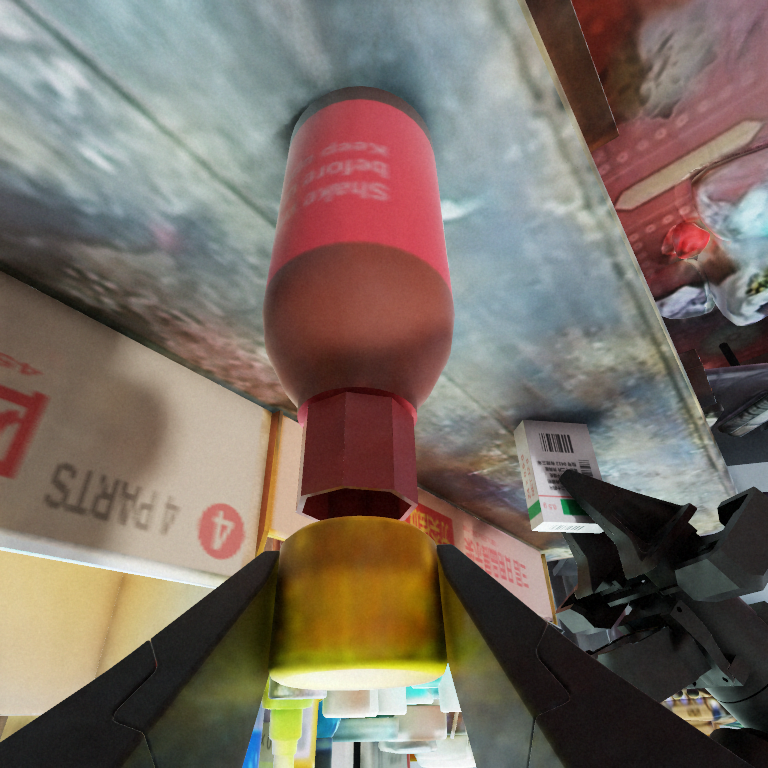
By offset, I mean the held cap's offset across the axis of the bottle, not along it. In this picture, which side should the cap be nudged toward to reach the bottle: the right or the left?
It should be nudged toward the left.
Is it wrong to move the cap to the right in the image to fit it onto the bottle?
Yes
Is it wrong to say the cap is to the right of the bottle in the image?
No
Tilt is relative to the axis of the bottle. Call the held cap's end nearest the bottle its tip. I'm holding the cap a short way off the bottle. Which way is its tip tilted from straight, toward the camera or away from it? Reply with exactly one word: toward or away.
away
